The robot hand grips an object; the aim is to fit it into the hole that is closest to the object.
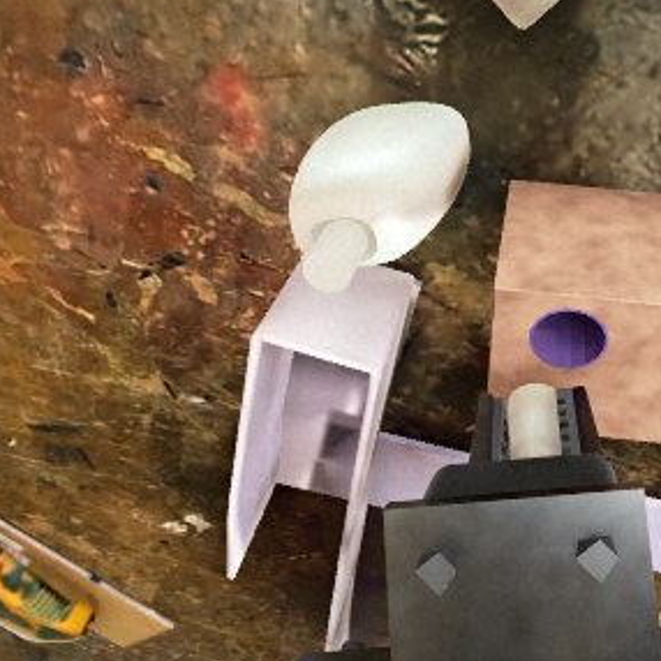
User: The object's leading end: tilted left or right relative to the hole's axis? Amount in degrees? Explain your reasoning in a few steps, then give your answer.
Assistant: Leading end at (535, 404)
10 mm back along its center line: (536, 436)
If it were straight, that would be at (533, 438)
The difference has a component of 2.9 px right
At about 4.16 px/mm, that's 2.9 / 4.16 = 0.7 mm
Its back end leans asin(0.7 / 10) = 4° that way, so its leading end points left
Answer: 4° left
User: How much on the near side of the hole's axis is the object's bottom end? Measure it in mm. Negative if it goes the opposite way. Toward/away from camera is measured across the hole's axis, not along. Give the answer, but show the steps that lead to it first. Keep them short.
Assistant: Leading end at (535, 404), hole at (568, 339)
Gap along the axis ≈ 11.4 mm
Pushed straight in, it lands at (537, 369)
Its miss has a component of 31.4 px to the far side
Scale that way ≈ 2.76 px/mm
Offset = 31.4 / 2.76 = 11.4 mm
Answer: -11.4
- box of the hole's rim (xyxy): [532, 311, 605, 366]
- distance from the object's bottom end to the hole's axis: 14.0 mm
